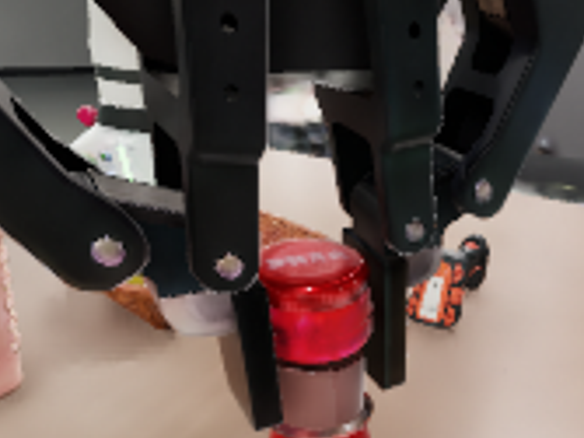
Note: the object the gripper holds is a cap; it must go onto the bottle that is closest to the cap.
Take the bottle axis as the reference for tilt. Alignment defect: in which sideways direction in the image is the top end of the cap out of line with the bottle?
Left
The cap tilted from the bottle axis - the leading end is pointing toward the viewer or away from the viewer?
away
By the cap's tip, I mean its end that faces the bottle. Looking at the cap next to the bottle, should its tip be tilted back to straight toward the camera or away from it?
Its tip should be tilted back toward the camera.
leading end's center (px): (314, 330)
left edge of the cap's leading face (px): (254, 333)
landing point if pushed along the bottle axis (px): (315, 345)
